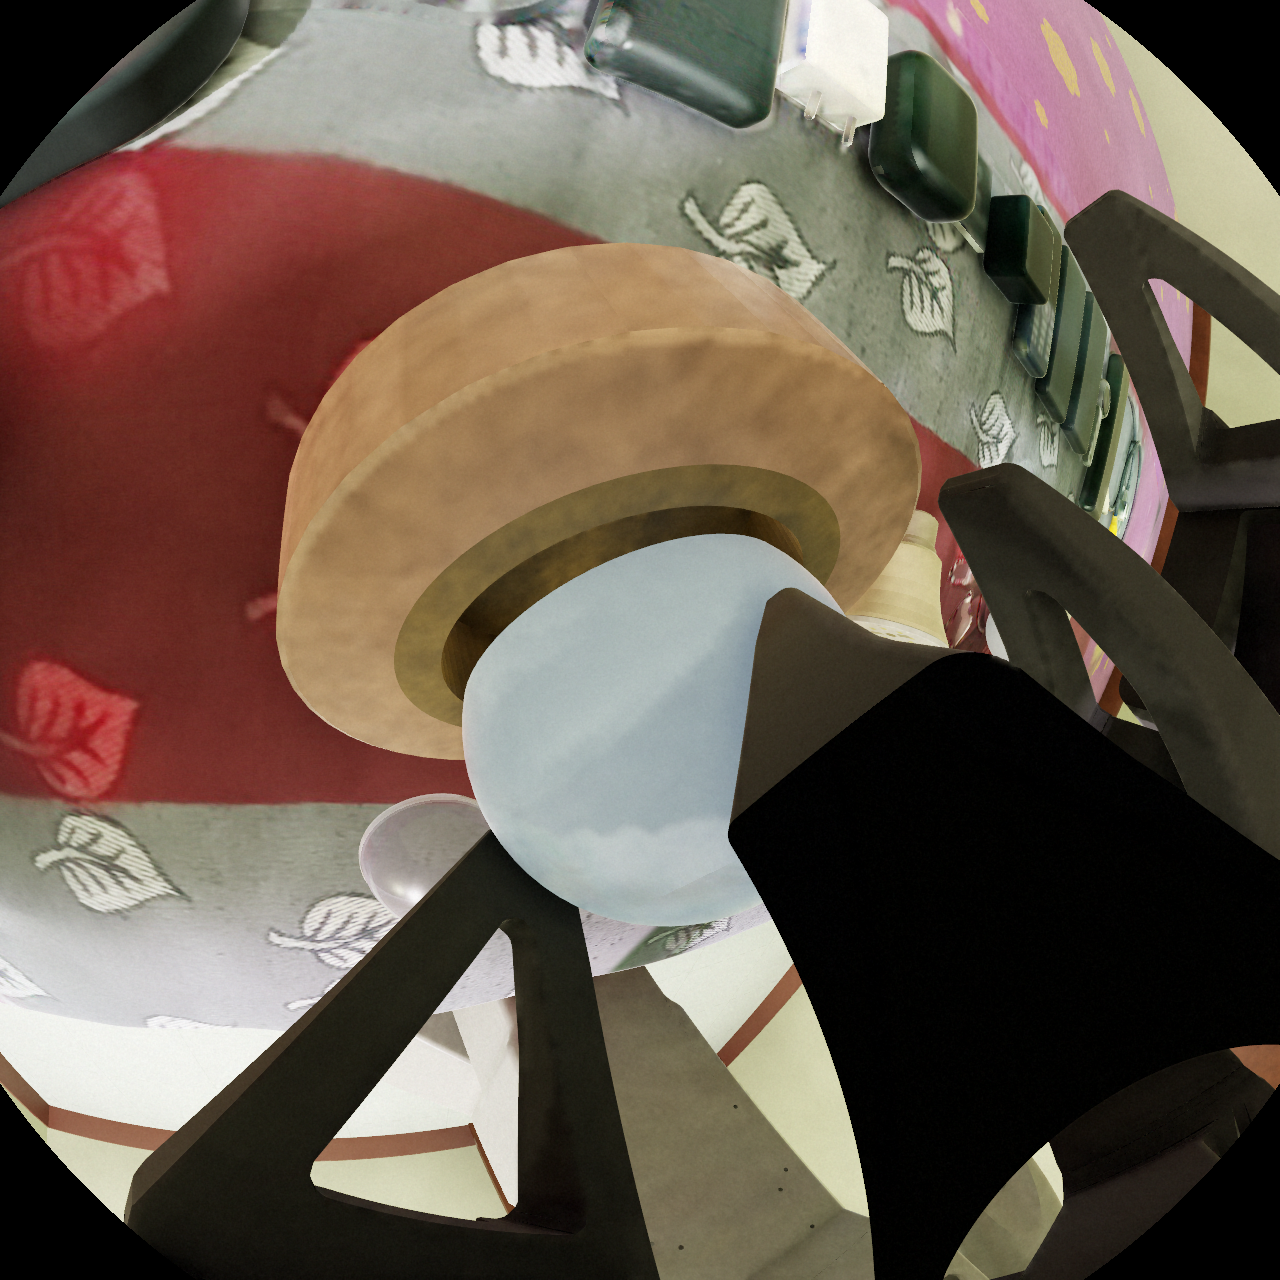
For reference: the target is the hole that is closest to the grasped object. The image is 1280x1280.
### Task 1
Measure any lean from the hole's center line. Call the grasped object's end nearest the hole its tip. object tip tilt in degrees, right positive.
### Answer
-5
